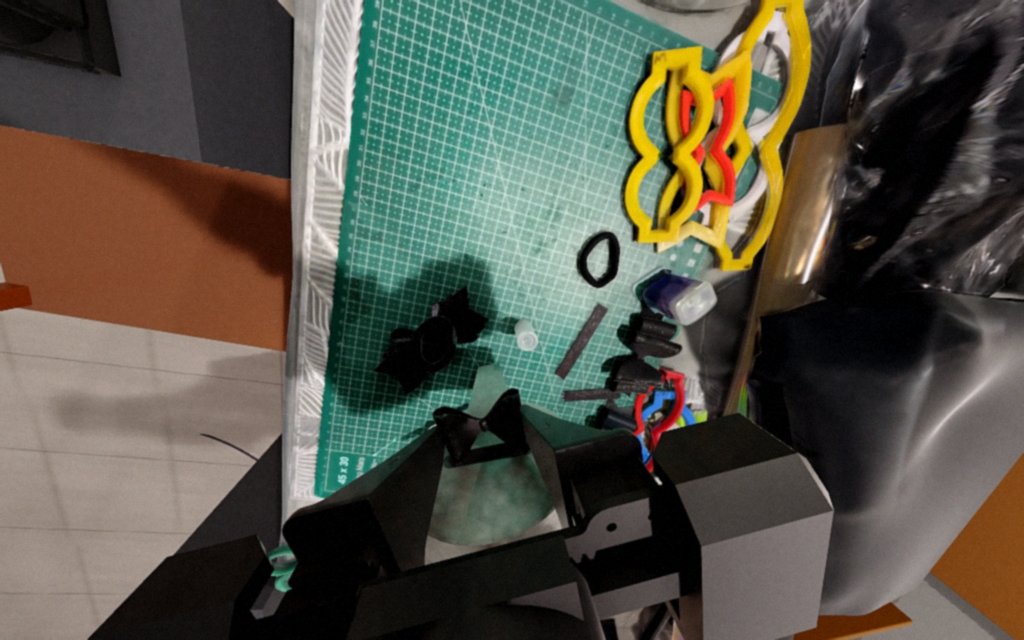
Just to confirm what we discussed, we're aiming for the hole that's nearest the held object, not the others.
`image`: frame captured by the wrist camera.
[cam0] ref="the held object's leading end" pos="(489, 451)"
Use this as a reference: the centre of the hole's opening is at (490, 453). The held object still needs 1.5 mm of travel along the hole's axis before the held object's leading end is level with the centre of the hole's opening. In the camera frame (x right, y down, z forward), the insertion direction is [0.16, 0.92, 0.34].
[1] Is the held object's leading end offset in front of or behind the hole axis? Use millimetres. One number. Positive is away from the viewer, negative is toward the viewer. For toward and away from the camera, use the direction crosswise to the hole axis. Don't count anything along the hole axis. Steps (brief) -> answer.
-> Leading end at (489, 451), hole at (490, 453)
Gap along the axis ≈ 1.5 mm
Pushed straight in, it lands at (490, 453)
Its miss has a component of 0.1 px toward the viewer
Scale that way ≈ 1.27 px/mm
Offset = 0.1 / 1.27 = 0.1 mm
Answer: -0.1

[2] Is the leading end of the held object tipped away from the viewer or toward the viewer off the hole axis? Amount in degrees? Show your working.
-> If it were straight, the held object would be seen about 48° from end-on
It's seen about 50° from end-on
Its tail end leans 50 - 48 = 2° away from the viewer, so its leading end points toward the viewer
Answer: 2° toward

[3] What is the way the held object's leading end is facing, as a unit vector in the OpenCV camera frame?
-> [0.20, 0.93, 0.30]
